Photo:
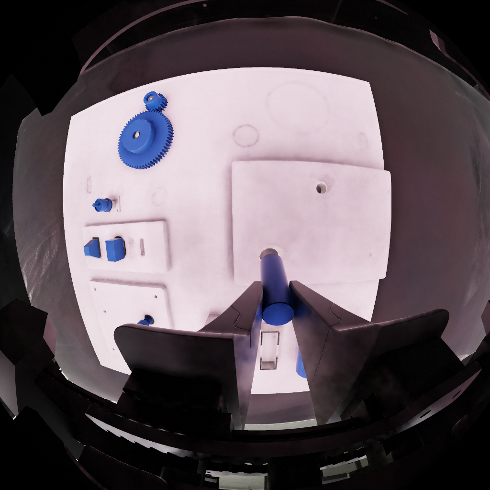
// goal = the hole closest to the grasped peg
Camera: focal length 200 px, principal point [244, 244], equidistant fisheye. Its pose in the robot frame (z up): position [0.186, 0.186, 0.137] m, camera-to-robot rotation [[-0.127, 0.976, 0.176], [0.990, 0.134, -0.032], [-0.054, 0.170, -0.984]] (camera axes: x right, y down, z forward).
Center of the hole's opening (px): [269, 258]
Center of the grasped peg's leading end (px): [271, 263]
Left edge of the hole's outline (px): [259, 258]
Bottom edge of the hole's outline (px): [269, 268]
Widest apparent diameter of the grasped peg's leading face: 23 px
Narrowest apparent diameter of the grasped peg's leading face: 20 px
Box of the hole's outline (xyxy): [259, 248, 279, 267]
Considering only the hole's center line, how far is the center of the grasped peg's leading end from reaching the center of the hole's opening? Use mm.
Hard to tell when looking along the axis: about 26 to 44 mm. A look from the side would settle it.
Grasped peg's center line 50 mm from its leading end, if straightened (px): [279, 293]
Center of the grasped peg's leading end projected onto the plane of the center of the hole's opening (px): [268, 253]
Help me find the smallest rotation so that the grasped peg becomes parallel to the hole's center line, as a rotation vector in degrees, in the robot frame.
[2, -14, 0]
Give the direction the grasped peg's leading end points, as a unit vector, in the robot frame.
[-0.24, -0.04, -0.97]
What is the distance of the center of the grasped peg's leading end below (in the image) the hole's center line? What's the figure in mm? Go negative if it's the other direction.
-3.7
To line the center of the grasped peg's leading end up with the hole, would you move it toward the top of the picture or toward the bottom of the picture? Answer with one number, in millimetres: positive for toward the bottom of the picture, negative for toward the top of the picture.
3.7
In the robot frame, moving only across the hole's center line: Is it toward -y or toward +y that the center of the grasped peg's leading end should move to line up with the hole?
+y
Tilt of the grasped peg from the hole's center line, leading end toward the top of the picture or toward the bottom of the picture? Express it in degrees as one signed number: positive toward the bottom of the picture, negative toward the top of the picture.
-14
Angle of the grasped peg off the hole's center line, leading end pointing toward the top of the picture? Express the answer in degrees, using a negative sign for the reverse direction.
14
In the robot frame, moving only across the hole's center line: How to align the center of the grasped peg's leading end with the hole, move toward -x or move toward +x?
+x
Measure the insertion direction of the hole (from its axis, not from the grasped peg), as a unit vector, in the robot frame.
[0.00, 0.00, -1.00]
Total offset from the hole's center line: 3.8 mm
